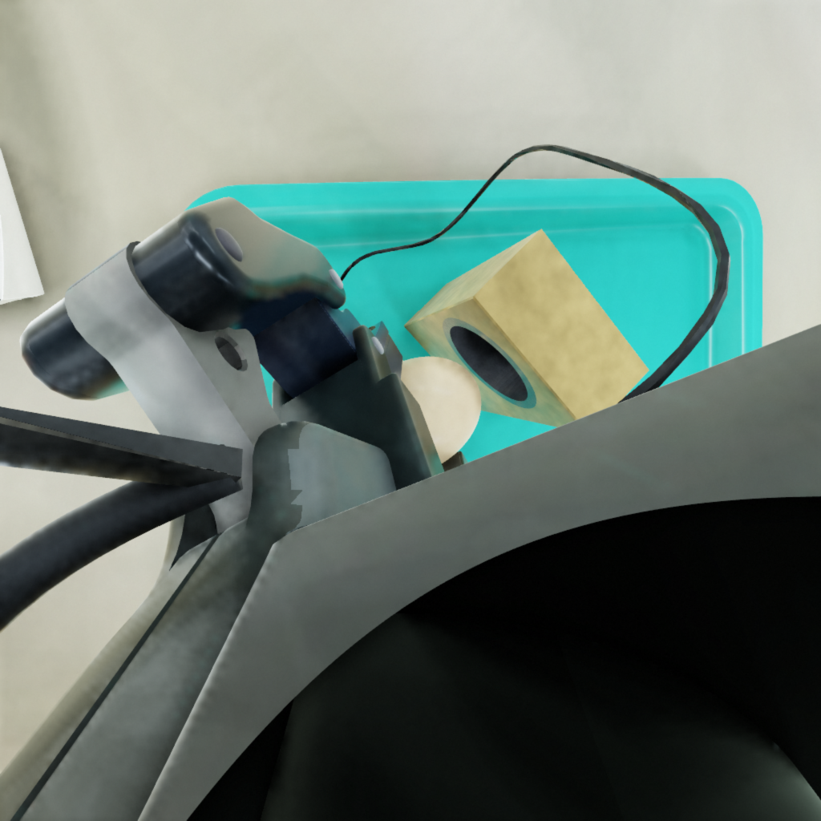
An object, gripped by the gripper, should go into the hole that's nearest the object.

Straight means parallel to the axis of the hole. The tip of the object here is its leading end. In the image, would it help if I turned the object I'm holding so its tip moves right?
No
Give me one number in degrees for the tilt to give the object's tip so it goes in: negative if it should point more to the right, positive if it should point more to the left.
+14.4°
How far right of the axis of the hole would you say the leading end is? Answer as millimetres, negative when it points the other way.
0.5
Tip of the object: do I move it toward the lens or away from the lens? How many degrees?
Away from the lens, 2.7°
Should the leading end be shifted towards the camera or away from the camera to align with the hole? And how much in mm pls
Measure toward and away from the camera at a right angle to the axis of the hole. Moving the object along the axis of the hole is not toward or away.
away, 8.7 mm
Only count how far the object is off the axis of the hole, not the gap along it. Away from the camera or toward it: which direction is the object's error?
Toward the camera.
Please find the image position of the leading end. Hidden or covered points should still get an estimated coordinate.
(474, 380)
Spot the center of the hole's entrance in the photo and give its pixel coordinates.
(487, 364)
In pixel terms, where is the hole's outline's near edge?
(499, 352)
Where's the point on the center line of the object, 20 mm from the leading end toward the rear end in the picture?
(430, 406)
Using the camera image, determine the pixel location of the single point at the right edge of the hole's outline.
(524, 400)
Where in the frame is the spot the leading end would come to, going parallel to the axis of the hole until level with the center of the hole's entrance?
(492, 360)
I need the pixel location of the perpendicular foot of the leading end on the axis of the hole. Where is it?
(469, 383)
